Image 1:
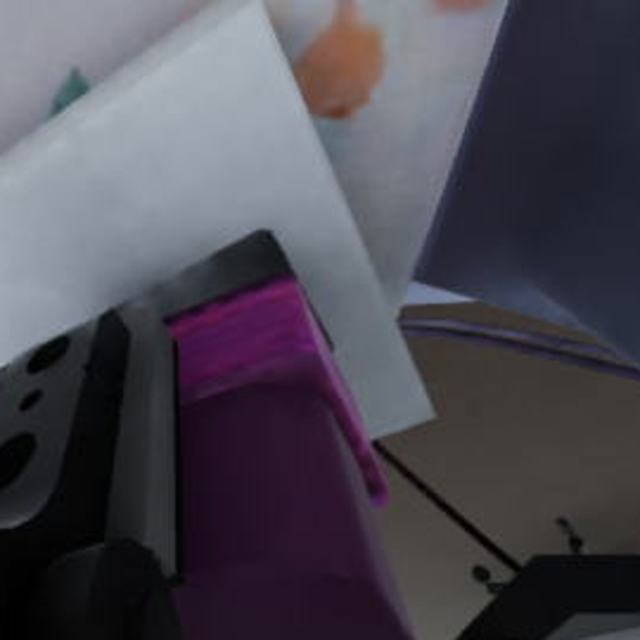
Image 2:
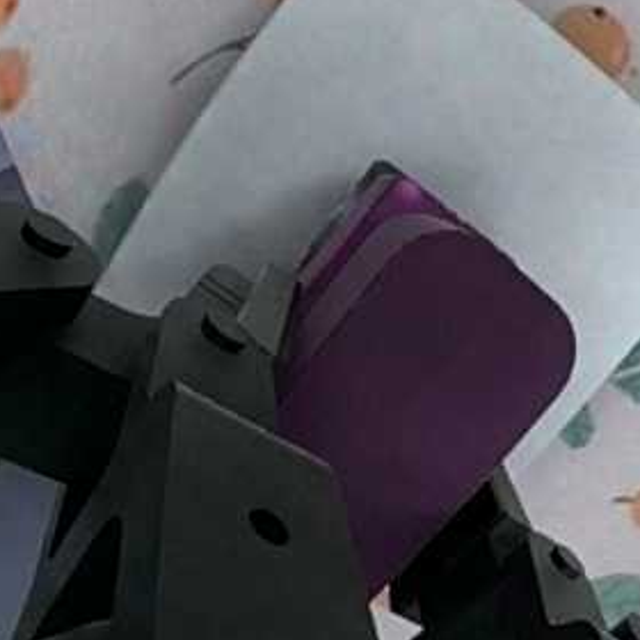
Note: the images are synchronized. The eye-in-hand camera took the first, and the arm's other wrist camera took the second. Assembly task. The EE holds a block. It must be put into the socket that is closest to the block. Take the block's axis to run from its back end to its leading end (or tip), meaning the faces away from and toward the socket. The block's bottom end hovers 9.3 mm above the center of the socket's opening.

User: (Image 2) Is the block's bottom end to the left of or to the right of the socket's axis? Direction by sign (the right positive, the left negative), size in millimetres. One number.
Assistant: 0.0

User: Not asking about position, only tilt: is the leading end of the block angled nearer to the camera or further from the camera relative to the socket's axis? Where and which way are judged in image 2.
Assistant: Further

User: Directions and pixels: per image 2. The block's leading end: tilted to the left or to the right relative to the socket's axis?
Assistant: Left

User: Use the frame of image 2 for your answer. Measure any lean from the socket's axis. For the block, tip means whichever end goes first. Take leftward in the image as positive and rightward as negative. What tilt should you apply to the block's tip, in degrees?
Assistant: -7°

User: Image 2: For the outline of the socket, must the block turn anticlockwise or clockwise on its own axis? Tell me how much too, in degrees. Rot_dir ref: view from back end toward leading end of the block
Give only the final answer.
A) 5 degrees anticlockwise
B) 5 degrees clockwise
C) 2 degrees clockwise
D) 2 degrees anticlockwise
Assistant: D
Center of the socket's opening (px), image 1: (157, 365)
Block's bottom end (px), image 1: (160, 397)
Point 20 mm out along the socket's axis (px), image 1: (161, 446)
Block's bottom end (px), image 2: (345, 361)
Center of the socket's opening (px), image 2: (349, 343)
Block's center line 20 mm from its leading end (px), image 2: (354, 402)
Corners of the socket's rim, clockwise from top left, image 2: (378, 154), (522, 266), (326, 502), (193, 414)
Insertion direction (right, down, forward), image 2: [0.00, -0.32, 0.95]
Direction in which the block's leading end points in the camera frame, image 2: [-0.13, -0.31, 0.94]
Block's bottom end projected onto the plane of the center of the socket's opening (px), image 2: (348, 346)
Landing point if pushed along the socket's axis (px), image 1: (159, 363)
